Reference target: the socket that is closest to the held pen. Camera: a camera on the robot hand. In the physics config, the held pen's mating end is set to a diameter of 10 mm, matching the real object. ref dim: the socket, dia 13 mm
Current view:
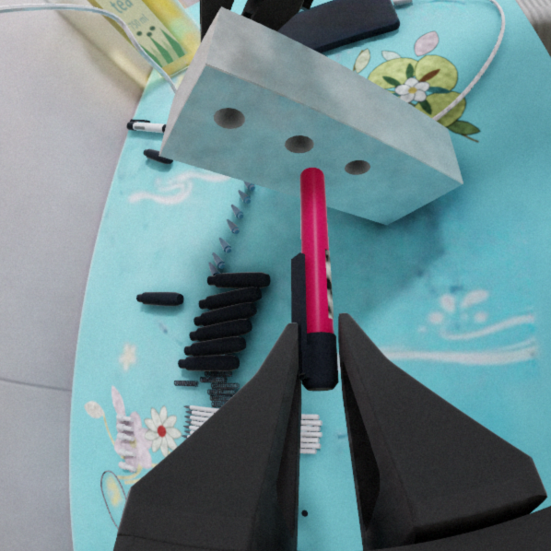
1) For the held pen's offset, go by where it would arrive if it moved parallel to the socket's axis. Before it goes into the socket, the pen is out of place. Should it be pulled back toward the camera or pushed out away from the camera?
Pushed out
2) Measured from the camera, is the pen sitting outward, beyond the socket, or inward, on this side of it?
Inward
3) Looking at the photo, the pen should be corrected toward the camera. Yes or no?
No
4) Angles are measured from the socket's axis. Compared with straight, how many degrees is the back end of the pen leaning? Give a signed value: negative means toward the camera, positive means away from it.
-8.0°
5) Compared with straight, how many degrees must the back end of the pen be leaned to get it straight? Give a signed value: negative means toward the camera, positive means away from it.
+8.0°
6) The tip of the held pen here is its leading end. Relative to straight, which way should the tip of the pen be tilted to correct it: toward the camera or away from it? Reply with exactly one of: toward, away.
toward
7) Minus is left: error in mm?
5 mm
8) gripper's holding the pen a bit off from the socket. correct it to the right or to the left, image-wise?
to the left
